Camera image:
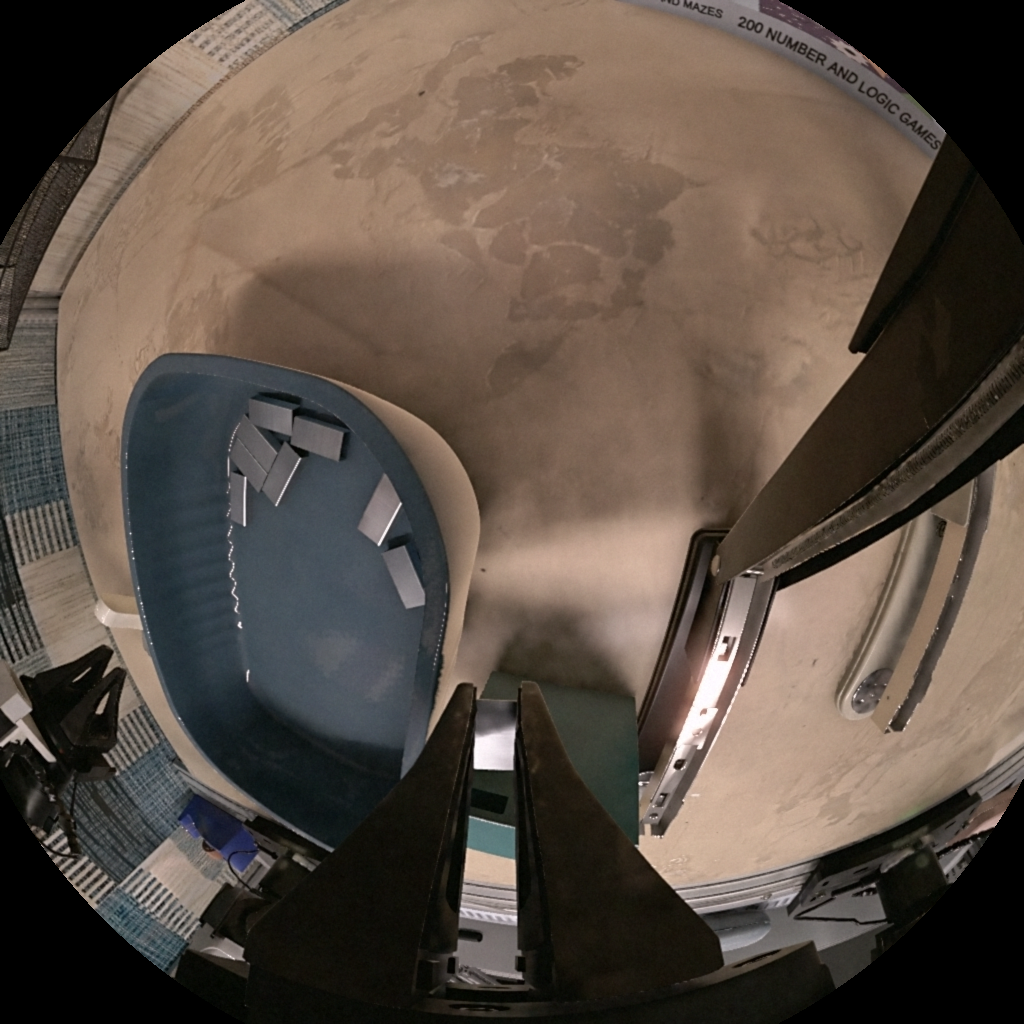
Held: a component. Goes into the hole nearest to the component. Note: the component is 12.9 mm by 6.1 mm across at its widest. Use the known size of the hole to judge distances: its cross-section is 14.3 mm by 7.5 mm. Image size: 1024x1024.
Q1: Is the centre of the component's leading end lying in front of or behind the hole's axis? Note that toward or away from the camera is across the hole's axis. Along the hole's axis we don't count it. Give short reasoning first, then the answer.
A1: Leading end at (495, 762), hole at (483, 800)
Gap along the axis ≈ 16.9 mm
Pushed straight in, it lands at (490, 792)
Its miss has a component of 8.8 px away from the viewer
Scale that way ≈ 2.43 px/mm
Offset = 8.8 / 2.43 = 3.6 mm
Answer: Behind

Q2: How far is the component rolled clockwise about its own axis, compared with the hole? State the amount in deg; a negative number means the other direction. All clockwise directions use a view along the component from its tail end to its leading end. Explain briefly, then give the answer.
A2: Across its leading end, its midline runs from (473, 761) to (517, 762)
Matched to the hole, that would run from (474, 757) to (516, 766)
So it's rolled about 13° anticlockwise
Answer: -13

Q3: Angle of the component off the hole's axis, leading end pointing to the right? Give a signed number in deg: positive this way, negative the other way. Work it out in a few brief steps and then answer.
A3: Leading end at (495, 762)
20 mm back along its center line: (497, 712)
If it were straight, that would be at (501, 717)
The difference has a component of 4.7 px to the left
At about 3.79 px/mm, that's 4.7 / 3.79 = 1.2 mm
Its tail end leans asin(1.2 / 20) = 3° that way, so its leading end points to the right
Answer: +3

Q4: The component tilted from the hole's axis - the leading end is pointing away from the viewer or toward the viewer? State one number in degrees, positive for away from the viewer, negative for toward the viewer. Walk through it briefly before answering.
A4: If it were straight, the component would be seen about 38° from end-on
It's seen about 43° from end-on
Its tail end leans 43 - 38 = 5° away from the viewer, so its leading end points toward the viewer
Answer: -5

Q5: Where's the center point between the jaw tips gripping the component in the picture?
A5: (497, 705)

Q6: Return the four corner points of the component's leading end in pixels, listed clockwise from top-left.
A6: (473, 754), (516, 755), (517, 769), (472, 768)

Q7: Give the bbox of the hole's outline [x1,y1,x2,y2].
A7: [458, 785, 508, 814]

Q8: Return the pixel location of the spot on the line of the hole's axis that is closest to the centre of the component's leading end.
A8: (487, 770)
